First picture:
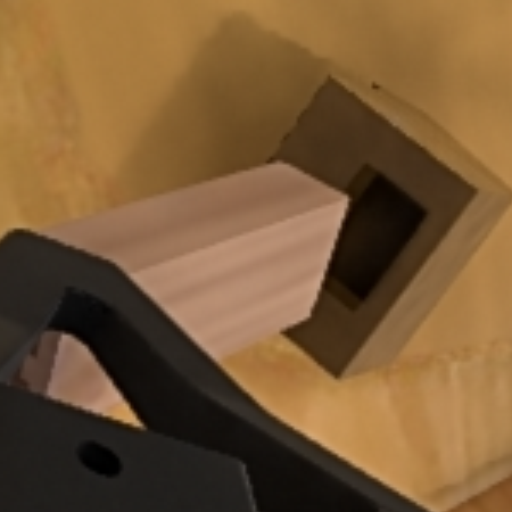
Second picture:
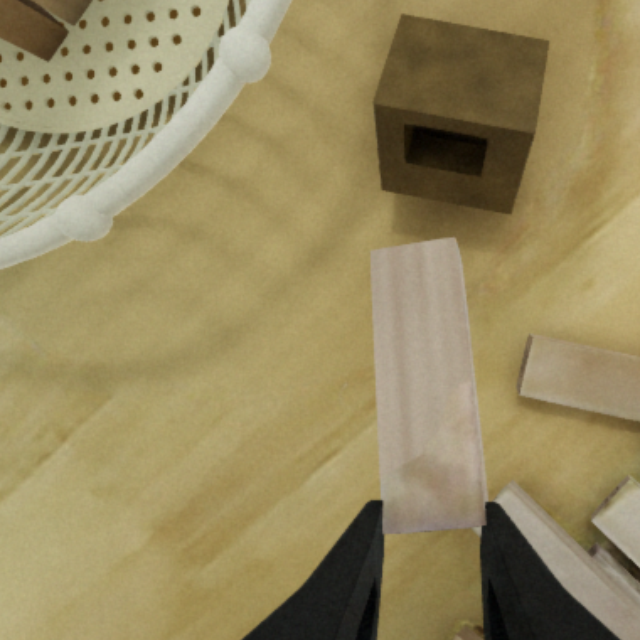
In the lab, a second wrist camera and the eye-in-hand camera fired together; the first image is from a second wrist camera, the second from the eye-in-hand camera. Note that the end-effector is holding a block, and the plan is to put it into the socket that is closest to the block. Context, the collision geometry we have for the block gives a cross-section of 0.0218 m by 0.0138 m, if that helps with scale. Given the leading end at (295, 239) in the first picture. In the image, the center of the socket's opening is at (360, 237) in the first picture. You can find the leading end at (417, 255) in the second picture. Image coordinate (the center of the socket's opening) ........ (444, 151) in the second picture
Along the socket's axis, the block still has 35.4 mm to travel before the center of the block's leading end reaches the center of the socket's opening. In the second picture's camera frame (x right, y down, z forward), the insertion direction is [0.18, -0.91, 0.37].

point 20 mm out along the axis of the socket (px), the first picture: (324, 238)
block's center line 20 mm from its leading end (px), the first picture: (224, 266)
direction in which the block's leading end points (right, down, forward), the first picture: [0.55, -0.18, 0.82]
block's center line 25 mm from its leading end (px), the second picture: (425, 347)
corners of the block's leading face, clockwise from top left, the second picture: (369, 249), (455, 235), (462, 261), (384, 273)
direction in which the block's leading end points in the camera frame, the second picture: [-0.09, -0.94, 0.32]
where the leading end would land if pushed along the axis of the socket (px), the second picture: (443, 150)
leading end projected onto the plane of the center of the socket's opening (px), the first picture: (363, 237)
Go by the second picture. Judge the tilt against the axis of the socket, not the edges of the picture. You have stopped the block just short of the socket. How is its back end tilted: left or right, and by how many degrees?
Right, 16°
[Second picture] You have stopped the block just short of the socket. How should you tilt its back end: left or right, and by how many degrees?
Left, 16°
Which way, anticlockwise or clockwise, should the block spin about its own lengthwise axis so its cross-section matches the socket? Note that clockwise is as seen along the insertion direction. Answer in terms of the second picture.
clockwise
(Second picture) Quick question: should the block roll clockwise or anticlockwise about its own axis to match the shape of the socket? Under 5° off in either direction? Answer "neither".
clockwise
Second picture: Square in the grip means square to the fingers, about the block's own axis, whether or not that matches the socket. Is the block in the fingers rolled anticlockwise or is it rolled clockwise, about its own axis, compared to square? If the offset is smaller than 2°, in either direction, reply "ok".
anticlockwise
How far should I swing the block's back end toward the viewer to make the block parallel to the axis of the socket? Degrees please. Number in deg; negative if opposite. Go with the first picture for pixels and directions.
+12
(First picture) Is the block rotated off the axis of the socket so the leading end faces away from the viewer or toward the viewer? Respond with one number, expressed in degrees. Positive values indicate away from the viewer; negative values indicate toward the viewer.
-12
